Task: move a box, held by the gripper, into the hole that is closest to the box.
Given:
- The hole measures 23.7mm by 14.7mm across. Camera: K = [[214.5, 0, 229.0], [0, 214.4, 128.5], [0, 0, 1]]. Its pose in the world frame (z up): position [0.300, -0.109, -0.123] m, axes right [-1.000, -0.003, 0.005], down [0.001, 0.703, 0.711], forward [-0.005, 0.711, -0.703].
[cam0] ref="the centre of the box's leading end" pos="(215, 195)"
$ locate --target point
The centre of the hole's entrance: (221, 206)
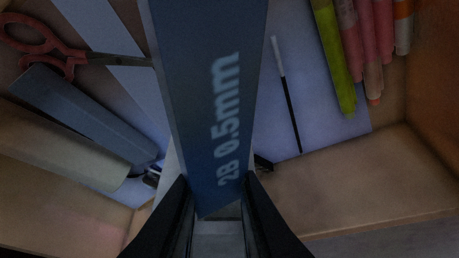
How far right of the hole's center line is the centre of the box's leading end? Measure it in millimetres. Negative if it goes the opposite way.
-2.4
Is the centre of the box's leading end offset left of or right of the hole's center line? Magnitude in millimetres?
Left, 2.4 mm
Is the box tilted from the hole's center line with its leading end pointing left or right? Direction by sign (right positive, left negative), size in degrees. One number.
-0.4
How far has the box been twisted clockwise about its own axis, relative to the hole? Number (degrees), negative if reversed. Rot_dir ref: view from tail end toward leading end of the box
-27.9
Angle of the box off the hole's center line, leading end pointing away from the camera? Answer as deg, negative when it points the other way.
-0.3
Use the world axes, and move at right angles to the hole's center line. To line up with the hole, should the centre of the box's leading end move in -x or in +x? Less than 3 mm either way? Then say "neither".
neither
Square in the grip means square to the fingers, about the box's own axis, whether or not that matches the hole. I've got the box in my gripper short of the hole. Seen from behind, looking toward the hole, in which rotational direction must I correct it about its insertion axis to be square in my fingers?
Clockwise
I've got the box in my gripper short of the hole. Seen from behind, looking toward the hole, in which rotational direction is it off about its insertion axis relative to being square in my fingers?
Counter-clockwise
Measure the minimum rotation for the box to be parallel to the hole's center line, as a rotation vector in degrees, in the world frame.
[0, 0, 0]
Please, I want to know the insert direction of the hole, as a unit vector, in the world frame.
[0.00, 1.00, 0.00]
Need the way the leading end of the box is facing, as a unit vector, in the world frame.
[0.01, 1.00, 0.01]
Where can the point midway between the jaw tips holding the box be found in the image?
(219, 186)
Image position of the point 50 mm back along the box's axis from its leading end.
(210, 112)
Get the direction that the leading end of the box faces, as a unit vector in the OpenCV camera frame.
[-0.01, 0.71, 0.71]
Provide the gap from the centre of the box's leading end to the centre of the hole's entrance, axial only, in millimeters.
14.2 mm
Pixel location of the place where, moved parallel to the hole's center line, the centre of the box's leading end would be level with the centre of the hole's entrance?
(217, 208)
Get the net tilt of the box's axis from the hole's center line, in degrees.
0.5°
